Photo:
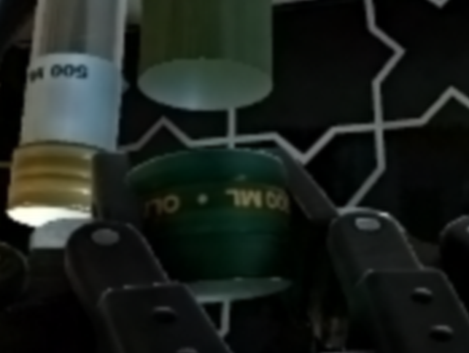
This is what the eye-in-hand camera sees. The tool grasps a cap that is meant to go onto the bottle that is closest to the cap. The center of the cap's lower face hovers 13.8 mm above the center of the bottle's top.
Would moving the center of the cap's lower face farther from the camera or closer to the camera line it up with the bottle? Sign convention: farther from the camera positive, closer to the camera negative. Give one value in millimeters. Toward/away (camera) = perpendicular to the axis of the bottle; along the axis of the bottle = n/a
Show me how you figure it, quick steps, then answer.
Leading end at (204, 172), bottle at (205, 86)
Gap along the axis ≈ 13.8 mm
Pushed straight on, it lands at (207, 104)
Its miss has a component of 18.2 px farther from the camera
Scale that way ≈ 1.95 px/mm
Offset = 18.2 / 1.95 = 9.3 mm
Final answer: -9.3

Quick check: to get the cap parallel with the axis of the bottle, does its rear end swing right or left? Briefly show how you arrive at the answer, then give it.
Leading end at (204, 172)
20 mm back along its center line: (211, 275)
If it were straight, that would be at (199, 275)
The difference has a component of 12.3 px right
At about 5.43 px/mm, that's 12.3 / 5.43 = 2.3 mm
Its rear end leans asin(2.3 / 20) = 7° that way, so its leading end points left
Final answer: left
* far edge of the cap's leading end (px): (203, 193)
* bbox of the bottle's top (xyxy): [137, 57, 273, 110]
